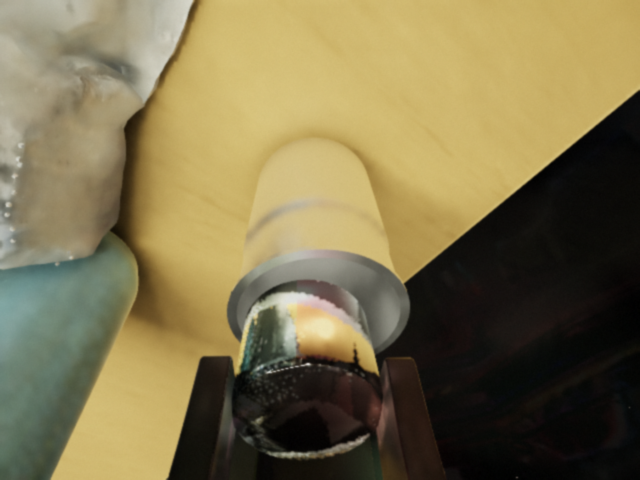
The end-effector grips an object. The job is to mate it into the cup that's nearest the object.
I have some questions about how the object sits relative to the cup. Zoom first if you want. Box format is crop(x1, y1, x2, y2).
crop(90, 110, 460, 480)
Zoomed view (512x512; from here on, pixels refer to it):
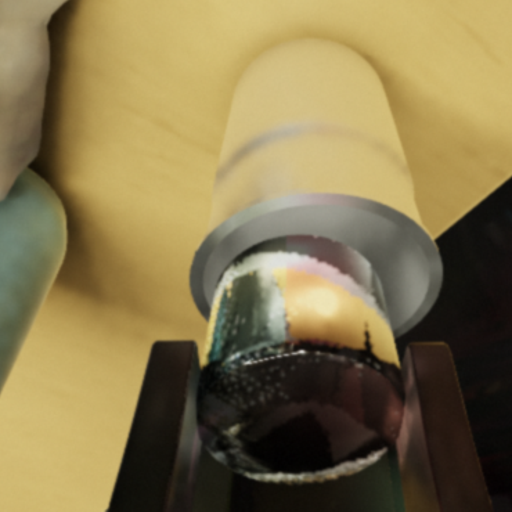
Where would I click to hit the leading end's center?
(299, 301)
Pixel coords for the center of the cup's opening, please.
(317, 287)
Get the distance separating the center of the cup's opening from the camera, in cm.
12.1 cm
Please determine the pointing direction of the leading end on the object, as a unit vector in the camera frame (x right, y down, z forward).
[-0.05, -0.48, 0.88]
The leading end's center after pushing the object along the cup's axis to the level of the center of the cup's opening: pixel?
(298, 286)
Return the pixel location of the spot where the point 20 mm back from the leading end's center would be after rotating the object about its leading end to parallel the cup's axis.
(299, 385)
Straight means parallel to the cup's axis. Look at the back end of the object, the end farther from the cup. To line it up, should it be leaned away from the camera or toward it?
Away
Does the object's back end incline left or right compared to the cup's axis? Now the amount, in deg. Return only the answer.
1 degree right
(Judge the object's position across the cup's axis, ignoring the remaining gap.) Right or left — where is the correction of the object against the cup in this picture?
Right
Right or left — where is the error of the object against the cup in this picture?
Left
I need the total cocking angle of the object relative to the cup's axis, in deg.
10
